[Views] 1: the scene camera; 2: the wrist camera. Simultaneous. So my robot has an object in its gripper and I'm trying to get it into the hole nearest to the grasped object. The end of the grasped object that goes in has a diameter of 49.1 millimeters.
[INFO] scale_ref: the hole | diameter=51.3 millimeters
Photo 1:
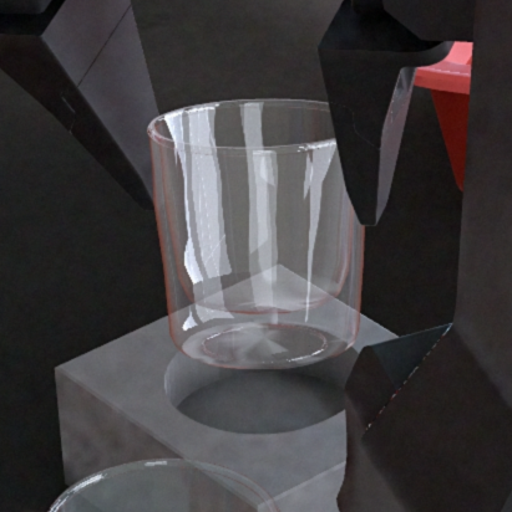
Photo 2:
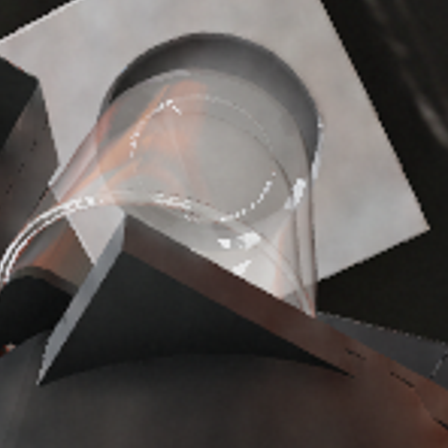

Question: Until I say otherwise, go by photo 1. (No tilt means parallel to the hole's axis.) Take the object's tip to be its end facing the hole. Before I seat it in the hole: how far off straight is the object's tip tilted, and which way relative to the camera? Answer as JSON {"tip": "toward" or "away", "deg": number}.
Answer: {"tip": "toward", "deg": 16}

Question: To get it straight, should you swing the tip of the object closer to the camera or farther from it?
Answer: farther

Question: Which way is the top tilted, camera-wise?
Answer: Away from the camera.

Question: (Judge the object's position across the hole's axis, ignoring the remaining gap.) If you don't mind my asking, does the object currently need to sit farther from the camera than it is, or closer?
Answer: closer

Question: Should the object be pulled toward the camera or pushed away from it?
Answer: pulled
